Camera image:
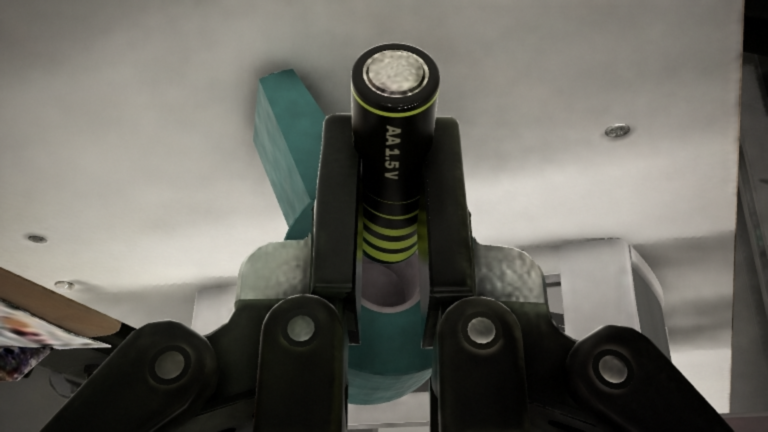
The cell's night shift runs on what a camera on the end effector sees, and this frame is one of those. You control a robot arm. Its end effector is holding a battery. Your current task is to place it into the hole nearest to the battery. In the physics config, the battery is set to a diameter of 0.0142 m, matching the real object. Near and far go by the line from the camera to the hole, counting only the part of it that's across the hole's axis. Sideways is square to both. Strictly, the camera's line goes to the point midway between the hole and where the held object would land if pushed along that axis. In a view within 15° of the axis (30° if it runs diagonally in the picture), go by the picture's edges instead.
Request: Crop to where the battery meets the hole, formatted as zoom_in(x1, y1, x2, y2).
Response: zoom_in(320, 70, 610, 360)
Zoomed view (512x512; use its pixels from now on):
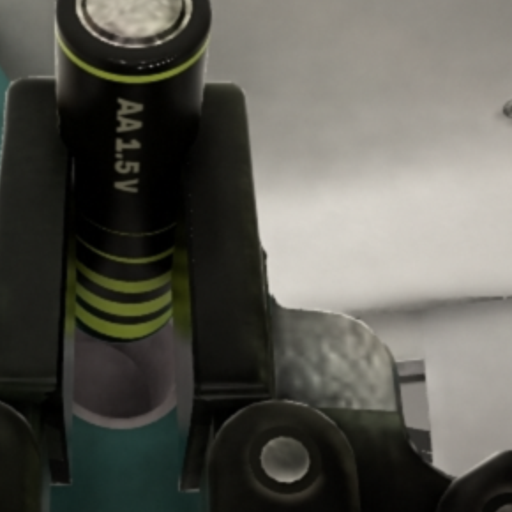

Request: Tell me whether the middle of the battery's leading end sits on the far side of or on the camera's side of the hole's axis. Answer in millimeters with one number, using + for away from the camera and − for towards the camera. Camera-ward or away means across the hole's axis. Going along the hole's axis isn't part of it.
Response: -1

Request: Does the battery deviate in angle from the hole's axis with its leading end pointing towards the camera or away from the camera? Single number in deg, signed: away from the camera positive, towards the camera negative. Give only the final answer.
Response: -2

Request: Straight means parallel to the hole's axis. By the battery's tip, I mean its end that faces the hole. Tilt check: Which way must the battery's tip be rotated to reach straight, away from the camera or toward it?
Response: The tip must be rotated 2° away from the camera.
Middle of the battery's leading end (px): (119, 301)
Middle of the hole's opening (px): (116, 353)
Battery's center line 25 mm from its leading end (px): (125, 176)
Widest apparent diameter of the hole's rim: 136 px
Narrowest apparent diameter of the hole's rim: 123 px
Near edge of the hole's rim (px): (86, 409)
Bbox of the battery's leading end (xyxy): [64, 255, 174, 348]
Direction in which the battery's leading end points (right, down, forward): [-0.02, 0.55, 0.83]
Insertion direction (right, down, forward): [-0.20, 0.43, 0.88]
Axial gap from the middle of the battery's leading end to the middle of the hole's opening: 17 mm
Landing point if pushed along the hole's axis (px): (92, 352)
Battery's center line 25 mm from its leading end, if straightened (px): (168, 204)
